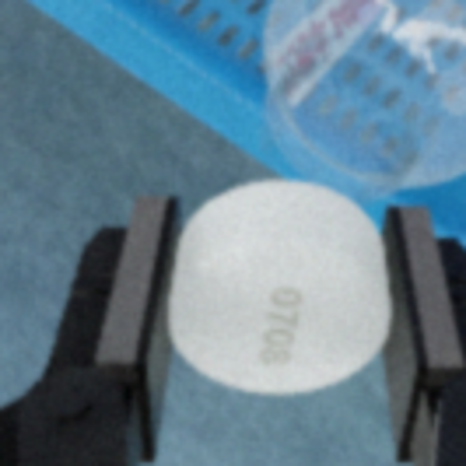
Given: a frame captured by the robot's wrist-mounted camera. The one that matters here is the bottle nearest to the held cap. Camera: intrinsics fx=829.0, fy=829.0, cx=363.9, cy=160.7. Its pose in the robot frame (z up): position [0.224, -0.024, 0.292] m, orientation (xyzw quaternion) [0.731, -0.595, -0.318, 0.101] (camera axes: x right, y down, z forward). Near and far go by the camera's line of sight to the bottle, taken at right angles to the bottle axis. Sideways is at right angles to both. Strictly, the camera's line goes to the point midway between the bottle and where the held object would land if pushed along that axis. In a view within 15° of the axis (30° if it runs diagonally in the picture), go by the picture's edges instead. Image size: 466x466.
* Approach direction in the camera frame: [0.35, -0.53, 0.78]

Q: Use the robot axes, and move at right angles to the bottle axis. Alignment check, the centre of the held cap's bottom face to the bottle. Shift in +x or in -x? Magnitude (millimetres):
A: +x, 10.6 mm

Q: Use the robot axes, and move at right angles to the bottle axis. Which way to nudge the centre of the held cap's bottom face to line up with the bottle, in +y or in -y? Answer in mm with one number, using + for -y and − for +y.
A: 0.0

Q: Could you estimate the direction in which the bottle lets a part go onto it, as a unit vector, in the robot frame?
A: [0.00, 0.00, -1.00]
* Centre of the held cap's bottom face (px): (281, 256)
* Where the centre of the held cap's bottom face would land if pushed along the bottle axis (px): (325, 191)

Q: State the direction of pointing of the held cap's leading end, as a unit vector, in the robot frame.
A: [0.01, 0.41, -0.91]
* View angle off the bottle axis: 40 deg
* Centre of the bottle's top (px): (329, 147)

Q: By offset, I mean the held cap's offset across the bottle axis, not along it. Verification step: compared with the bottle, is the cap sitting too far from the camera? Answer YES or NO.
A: YES

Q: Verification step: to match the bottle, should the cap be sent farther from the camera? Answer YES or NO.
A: NO
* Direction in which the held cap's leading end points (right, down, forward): [-0.07, -0.60, 0.80]
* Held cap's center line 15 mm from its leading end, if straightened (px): (242, 313)
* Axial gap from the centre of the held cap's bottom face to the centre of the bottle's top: 20.4 mm
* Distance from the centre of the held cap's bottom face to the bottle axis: 10.6 mm
